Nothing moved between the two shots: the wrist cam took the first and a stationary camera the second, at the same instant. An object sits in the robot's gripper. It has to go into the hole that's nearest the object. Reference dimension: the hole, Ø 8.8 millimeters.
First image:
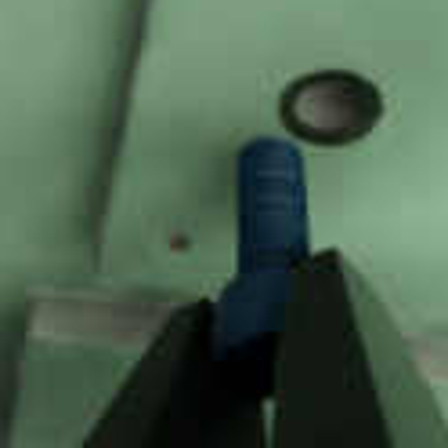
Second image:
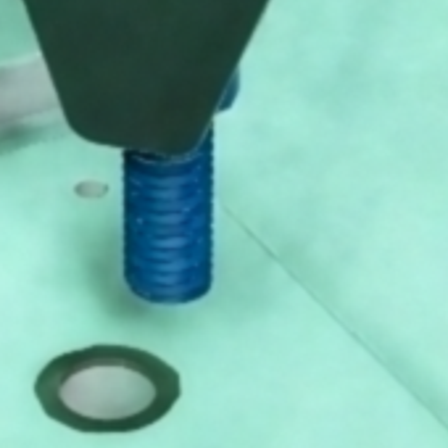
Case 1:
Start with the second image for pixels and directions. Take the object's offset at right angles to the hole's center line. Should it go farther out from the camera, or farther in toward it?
Farther in toward the camera, 5 mm.

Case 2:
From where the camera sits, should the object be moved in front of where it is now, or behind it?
in front

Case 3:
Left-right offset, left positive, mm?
-5 mm
